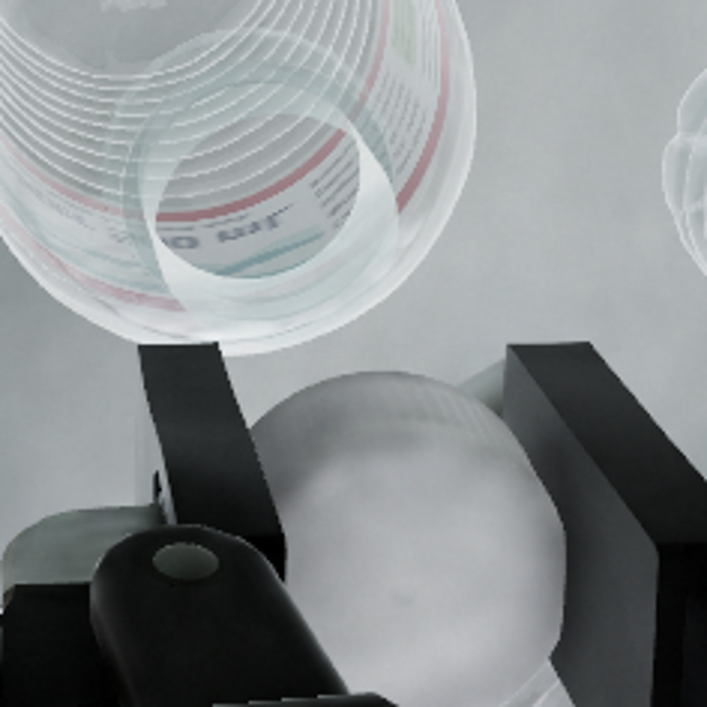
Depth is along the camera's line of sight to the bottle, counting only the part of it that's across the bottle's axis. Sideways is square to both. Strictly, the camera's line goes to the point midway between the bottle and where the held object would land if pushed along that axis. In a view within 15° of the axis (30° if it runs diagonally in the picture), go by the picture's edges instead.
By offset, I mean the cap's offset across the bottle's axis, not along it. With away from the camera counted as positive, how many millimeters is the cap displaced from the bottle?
15 mm
